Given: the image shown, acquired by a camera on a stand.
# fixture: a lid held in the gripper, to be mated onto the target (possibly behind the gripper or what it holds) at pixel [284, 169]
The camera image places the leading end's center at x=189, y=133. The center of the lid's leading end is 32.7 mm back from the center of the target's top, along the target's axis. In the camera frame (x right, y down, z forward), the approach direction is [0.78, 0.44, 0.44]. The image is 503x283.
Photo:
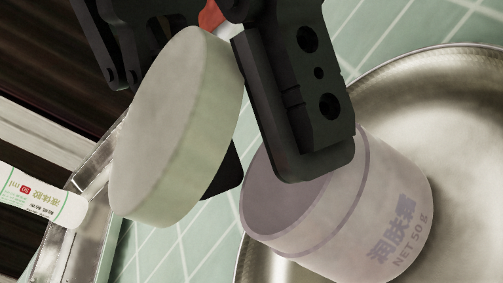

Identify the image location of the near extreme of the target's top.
x=324, y=190
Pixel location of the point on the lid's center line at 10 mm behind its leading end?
x=156, y=119
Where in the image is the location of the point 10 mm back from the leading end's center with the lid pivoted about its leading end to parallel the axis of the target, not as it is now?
x=157, y=116
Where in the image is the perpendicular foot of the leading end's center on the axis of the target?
x=195, y=119
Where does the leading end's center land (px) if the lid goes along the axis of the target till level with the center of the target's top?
x=280, y=182
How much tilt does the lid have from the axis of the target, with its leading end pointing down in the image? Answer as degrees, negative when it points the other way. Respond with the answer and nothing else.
-6
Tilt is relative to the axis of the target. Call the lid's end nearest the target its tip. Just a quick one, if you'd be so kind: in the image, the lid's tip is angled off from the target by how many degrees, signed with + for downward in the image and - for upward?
-6°
